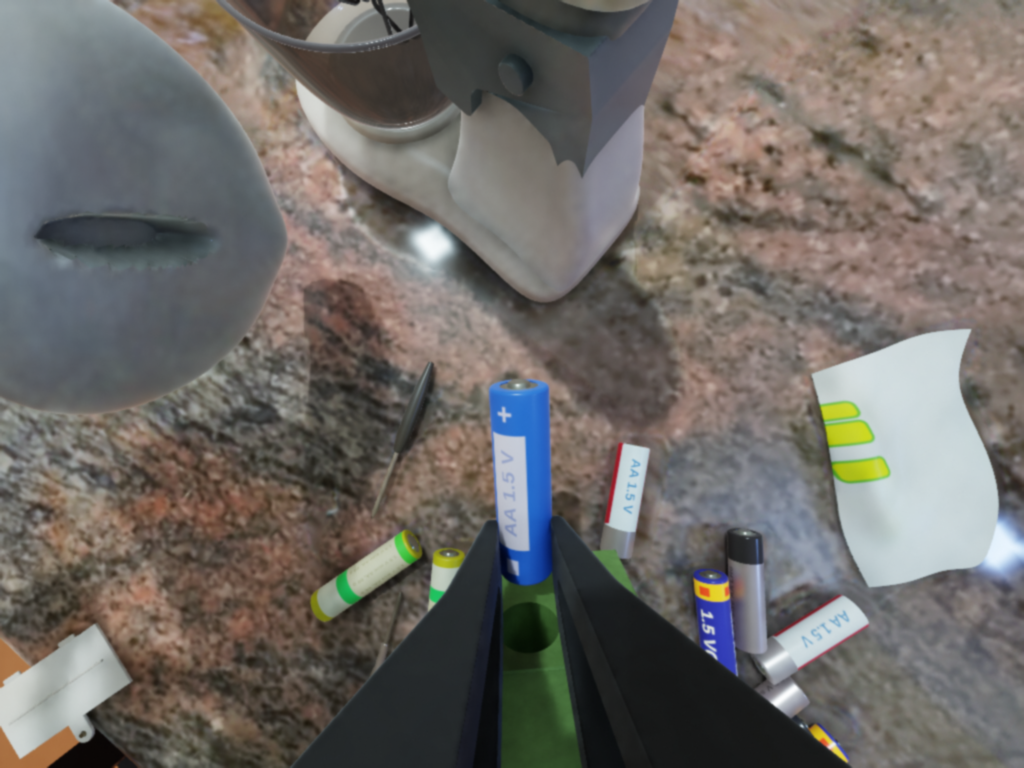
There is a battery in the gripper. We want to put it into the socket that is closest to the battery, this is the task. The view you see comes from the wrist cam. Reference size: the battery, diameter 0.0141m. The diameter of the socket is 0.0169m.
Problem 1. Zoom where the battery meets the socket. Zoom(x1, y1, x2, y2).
zoom(350, 360, 710, 720)
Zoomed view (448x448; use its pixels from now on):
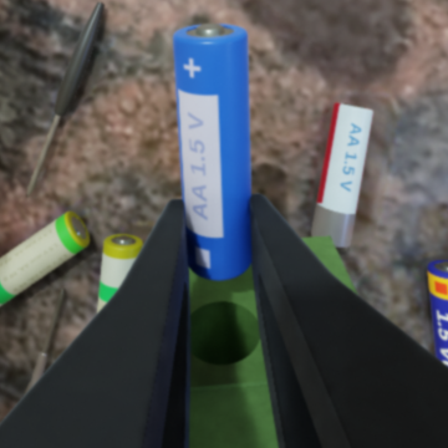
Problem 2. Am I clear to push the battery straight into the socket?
Yes. It's lined up and straight, so push it straight in.
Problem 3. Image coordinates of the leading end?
(219, 259)
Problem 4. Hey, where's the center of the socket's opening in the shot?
(221, 330)
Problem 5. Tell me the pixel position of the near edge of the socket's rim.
(223, 364)
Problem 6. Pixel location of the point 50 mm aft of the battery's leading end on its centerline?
(209, 28)
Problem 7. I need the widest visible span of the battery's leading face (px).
67 px
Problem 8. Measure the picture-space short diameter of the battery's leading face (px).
46 px
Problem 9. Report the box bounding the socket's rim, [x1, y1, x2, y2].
[183, 301, 260, 364]
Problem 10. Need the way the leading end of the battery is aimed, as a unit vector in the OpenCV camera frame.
[0.04, 0.97, 0.23]
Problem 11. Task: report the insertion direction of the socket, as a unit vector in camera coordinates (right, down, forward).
[0.05, 0.97, 0.23]
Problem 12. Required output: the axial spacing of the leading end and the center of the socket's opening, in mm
18.5 mm
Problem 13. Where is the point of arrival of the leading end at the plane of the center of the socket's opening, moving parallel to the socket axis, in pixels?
(223, 332)
